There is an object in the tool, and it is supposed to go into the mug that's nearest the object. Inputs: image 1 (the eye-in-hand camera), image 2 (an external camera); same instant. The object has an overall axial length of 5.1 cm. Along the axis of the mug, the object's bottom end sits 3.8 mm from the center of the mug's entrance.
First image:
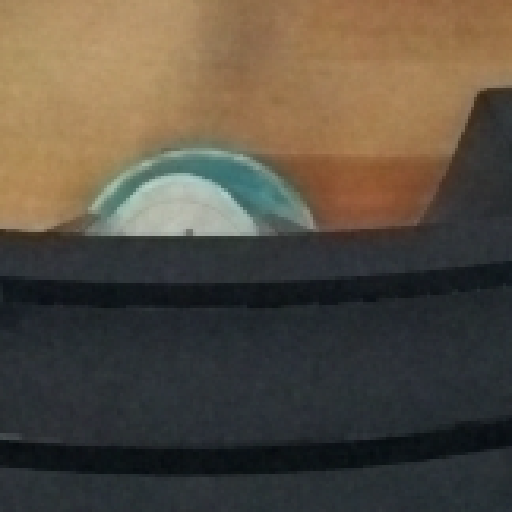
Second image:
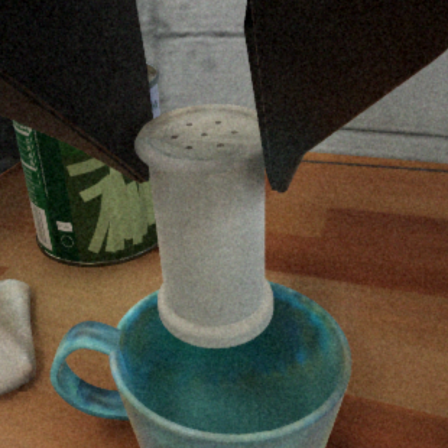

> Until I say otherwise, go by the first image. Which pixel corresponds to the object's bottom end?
(180, 234)
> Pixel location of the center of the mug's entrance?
(198, 267)
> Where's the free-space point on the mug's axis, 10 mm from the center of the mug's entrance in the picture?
(199, 269)
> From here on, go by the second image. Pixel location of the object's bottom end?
(214, 307)
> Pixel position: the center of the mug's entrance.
(225, 342)
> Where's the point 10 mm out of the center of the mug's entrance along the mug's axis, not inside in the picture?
(224, 310)
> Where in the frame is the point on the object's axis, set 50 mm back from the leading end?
(204, 136)
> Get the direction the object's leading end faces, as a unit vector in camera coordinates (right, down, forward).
[0.14, 0.82, 0.55]
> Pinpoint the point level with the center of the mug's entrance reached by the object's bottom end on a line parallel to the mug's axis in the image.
(215, 318)
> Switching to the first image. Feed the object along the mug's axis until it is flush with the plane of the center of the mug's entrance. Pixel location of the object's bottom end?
(180, 233)
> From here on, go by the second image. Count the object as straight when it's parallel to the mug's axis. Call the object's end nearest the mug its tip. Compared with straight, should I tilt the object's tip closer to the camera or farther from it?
Closer to the camera.
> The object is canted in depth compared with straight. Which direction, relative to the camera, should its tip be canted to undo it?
Toward the camera
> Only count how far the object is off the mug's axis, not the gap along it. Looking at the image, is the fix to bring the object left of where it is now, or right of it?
The fix is to bring it right.
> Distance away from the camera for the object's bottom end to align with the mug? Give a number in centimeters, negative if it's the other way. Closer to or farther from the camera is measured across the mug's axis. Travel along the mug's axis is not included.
-0.91
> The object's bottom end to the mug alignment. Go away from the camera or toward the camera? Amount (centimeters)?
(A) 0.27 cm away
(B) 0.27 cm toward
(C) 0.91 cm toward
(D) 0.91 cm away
C
